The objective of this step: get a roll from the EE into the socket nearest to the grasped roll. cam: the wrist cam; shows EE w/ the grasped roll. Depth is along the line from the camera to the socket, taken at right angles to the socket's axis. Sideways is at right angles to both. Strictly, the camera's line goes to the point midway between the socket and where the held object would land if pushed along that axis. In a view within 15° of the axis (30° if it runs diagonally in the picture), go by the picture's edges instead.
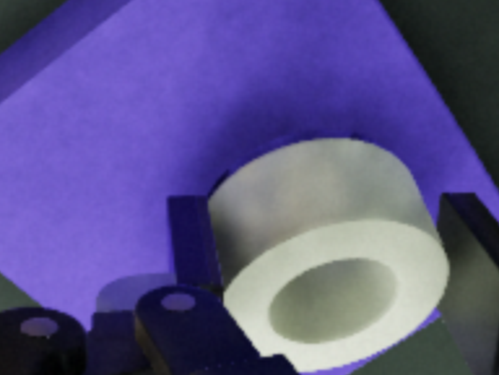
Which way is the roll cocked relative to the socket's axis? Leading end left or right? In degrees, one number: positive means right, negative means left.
+4

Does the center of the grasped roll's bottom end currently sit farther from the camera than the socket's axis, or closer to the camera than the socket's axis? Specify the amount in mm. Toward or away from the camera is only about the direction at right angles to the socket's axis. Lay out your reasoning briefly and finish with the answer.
Leading end at x=307, y=221, socket at x=306, y=226
Gap along the axis ≈ 8.1 mm
Pushed straight in, it lands at x=296, y=196
Its miss has a component of 31.5 px closer to the camera
Scale that way ≈ 3.82 px/mm
Offset = 31.5 / 3.82 = 8.2 mm
So: Closer, 8.2 mm

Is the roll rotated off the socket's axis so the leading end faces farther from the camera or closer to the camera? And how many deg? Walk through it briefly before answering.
If it were straight, the roll would be seen about 41° from end-on
It's seen about 51° from end-on
Its rear end leans 51 - 41 = 10° farther from the camera, so its leading end points closer to the camera
So: Closer, 10 degrees
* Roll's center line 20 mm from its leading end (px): x=335, y=304
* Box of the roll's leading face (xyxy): [194, 136, 414, 293]
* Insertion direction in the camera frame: [-0.13, -0.62, 0.78]
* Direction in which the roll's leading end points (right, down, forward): [-0.14, -0.74, 0.65]
